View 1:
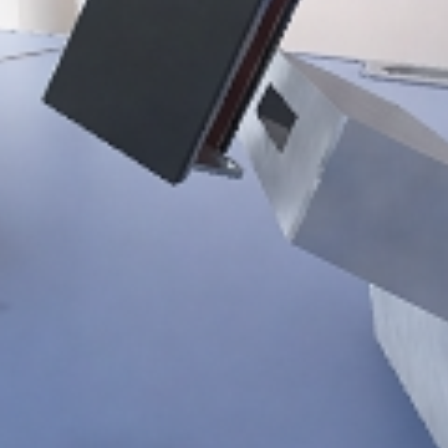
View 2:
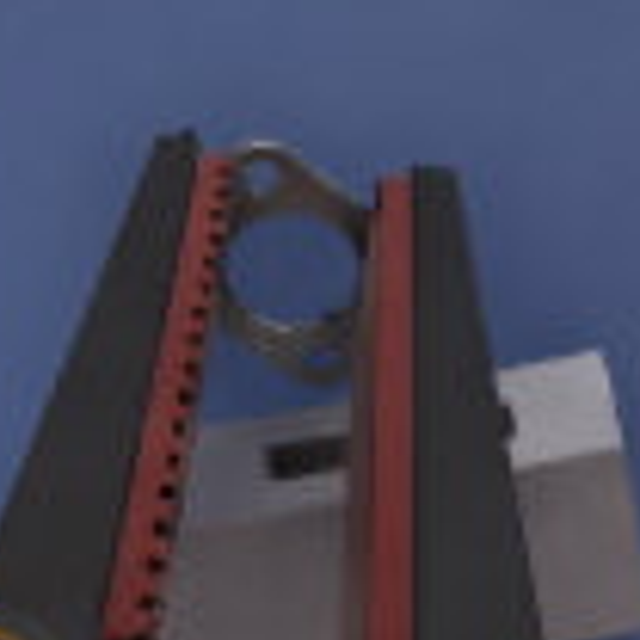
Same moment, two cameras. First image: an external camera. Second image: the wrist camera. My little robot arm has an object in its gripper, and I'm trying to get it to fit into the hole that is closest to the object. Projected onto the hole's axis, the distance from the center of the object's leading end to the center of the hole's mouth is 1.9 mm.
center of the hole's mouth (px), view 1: (274,114)
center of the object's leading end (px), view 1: (243,173)
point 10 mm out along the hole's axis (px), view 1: (217,86)
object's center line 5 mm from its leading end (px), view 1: (213,159)
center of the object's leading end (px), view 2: (330,385)
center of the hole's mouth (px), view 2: (387,443)
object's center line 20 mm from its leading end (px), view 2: (279,229)
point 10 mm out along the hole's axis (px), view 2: (366,366)
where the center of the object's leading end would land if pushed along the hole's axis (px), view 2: (334,399)
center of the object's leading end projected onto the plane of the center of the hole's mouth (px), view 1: (254,179)
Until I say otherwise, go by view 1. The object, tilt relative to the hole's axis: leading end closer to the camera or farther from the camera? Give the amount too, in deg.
1 degree farther
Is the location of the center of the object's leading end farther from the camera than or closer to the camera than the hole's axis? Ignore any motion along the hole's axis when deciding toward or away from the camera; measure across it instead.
closer
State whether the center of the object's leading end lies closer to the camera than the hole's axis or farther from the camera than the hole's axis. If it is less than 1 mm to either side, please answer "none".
closer
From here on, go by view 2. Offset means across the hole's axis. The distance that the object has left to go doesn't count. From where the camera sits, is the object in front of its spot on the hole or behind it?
behind
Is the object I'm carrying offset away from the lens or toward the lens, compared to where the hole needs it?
It's offset away from the lens.
